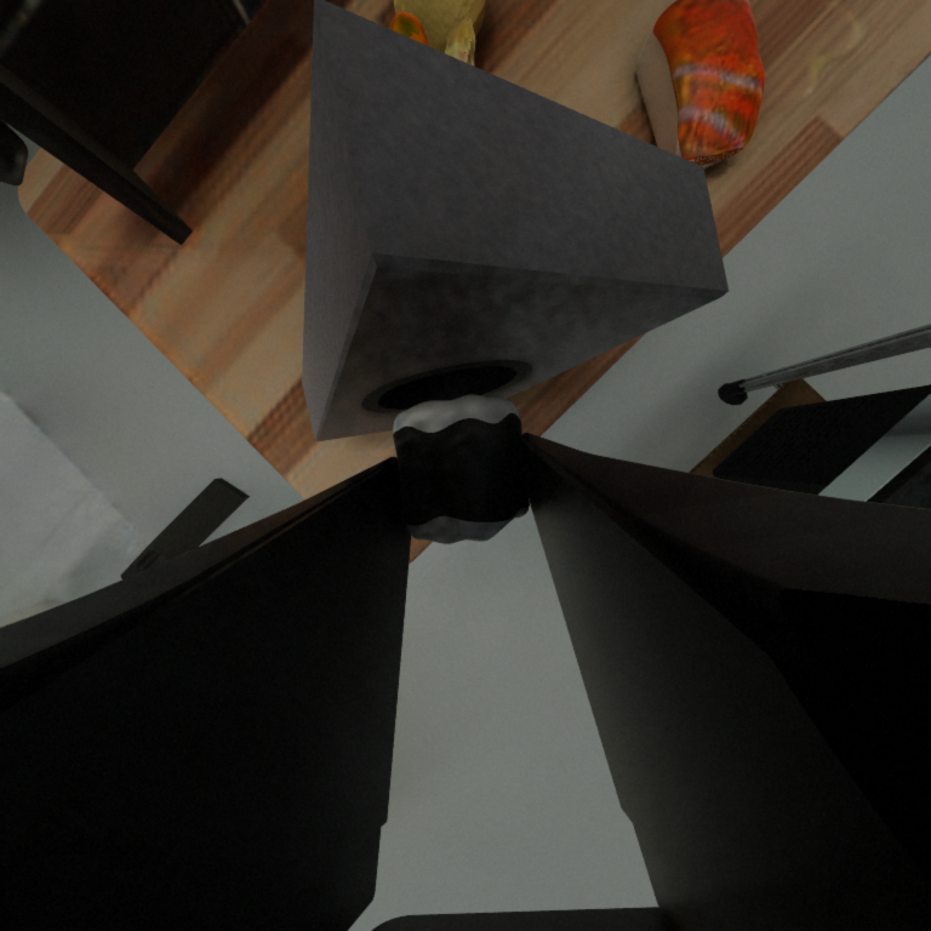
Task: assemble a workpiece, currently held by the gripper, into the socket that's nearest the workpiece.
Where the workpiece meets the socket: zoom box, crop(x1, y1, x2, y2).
crop(300, 330, 550, 580)
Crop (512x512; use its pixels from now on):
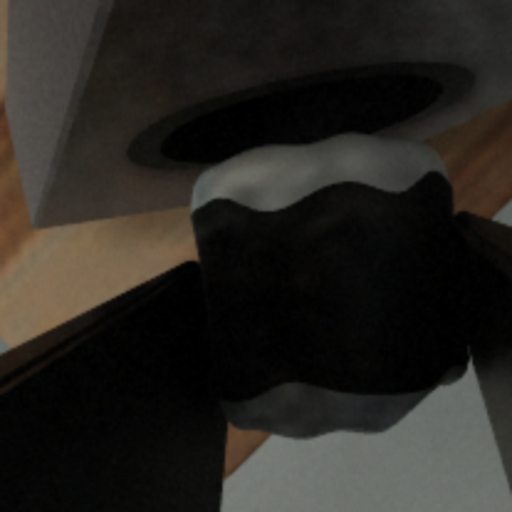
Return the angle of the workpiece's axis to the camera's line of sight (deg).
75°
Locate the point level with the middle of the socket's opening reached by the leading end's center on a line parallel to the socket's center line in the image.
(306, 123)
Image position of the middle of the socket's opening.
(302, 125)
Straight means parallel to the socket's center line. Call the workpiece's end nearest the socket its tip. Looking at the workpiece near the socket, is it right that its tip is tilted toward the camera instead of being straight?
No
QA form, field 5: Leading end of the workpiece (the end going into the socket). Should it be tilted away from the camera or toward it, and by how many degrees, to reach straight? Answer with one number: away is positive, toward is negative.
-6°
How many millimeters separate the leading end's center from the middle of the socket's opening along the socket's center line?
5 mm
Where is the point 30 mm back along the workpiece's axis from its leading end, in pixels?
(342, 391)
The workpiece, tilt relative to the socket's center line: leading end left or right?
Right
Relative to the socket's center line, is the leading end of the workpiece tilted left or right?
Right
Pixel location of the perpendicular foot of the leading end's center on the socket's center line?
(310, 164)
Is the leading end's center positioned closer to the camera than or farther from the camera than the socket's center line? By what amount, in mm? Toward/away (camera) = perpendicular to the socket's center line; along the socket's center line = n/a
Closer, 1 mm
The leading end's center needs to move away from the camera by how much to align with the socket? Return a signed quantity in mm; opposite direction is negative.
1
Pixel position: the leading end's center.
(315, 162)
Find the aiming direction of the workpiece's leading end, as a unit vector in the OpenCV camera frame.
[-0.12, -0.99, 0.08]
